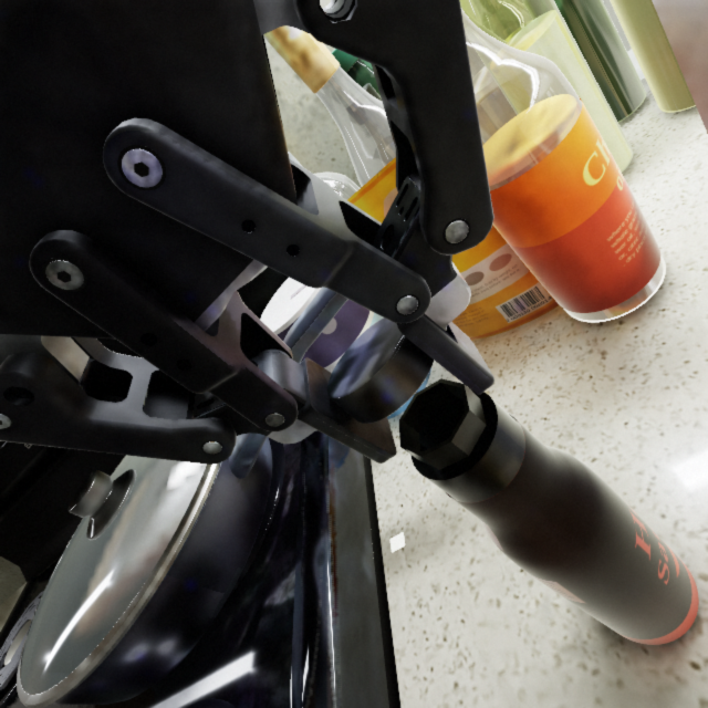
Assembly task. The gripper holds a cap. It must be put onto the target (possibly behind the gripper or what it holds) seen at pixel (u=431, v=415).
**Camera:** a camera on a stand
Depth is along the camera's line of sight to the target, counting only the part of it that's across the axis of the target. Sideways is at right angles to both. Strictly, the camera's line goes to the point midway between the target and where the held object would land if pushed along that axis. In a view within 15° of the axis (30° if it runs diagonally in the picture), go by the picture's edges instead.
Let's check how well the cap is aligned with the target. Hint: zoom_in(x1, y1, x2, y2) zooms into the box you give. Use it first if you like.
zoom_in(280, 300, 490, 510)
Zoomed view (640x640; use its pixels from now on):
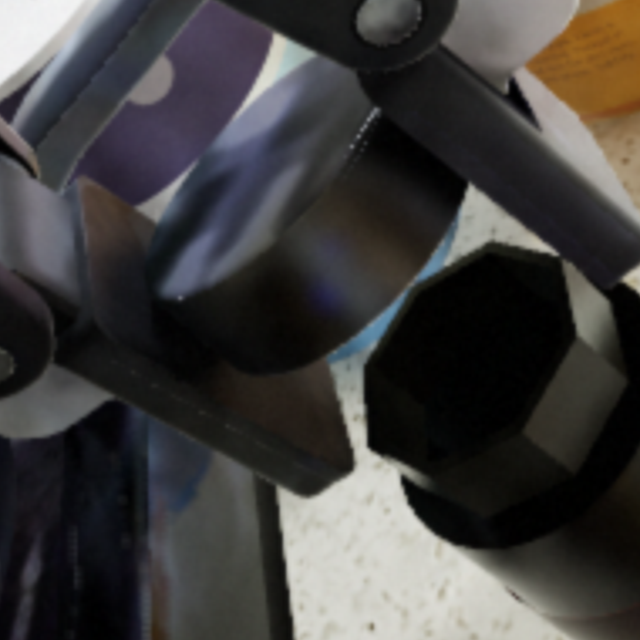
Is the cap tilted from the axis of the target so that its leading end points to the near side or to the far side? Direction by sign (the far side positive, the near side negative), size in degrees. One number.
-9
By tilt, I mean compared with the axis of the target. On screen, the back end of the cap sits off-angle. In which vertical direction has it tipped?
Up
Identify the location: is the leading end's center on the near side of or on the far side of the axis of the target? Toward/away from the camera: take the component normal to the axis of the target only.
far side
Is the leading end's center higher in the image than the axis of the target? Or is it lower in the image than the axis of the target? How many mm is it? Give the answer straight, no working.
higher, 0.9 mm
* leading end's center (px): (347, 244)
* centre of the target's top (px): (462, 352)
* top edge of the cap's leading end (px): (460, 120)
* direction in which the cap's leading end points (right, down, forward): [0.70, 0.64, 0.32]
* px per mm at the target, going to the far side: 6.5
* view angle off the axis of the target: 51 degrees
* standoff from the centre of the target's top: 15.9 mm
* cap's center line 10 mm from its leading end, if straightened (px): (279, 187)
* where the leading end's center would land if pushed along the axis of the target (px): (448, 328)
